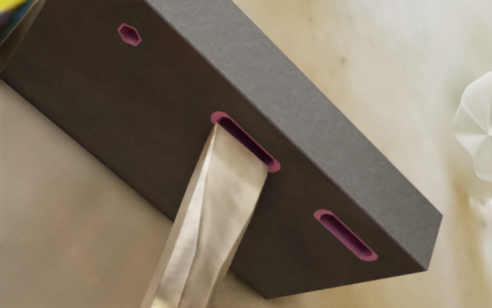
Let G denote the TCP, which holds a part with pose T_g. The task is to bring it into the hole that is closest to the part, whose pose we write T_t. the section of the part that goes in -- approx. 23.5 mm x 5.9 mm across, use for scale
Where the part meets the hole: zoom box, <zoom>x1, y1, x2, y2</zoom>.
<zoom>70, 8, 370, 308</zoom>
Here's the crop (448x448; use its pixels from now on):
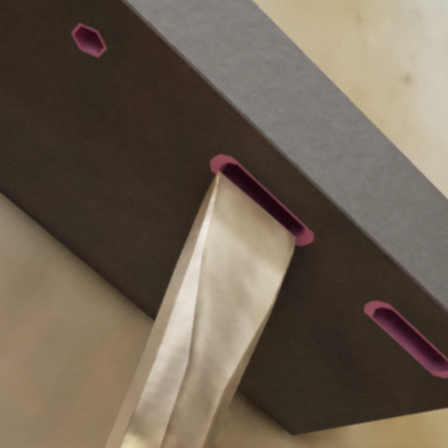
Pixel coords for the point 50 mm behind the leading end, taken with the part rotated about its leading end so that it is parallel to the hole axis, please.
(146, 390)
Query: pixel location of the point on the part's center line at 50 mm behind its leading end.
(186, 381)
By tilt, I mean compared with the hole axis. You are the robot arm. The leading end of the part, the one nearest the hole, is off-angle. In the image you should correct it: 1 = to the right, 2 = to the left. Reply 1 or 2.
1
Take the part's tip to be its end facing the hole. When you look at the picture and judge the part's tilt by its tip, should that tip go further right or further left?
The tip should go further right.
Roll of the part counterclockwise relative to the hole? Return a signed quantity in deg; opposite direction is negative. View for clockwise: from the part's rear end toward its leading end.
1
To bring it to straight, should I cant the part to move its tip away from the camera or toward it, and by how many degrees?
Tip toward the camera, 11°
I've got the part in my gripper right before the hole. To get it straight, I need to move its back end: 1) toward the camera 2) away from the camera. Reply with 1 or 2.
2
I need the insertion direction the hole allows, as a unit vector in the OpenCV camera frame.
[0.41, -0.70, 0.59]
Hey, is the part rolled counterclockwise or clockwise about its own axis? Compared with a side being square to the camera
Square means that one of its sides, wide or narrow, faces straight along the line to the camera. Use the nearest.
clockwise
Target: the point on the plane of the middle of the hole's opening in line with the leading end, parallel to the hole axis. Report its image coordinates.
(264, 193)
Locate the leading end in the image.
(257, 205)
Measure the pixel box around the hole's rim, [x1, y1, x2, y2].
[219, 162, 304, 238]
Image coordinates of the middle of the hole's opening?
(262, 201)
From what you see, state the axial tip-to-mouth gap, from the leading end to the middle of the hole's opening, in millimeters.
3.8 mm
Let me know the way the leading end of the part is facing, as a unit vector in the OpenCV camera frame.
[0.25, -0.64, 0.73]
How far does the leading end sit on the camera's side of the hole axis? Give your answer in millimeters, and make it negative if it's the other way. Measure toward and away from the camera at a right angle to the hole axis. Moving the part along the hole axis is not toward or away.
2.9
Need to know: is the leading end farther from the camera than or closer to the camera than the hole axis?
closer
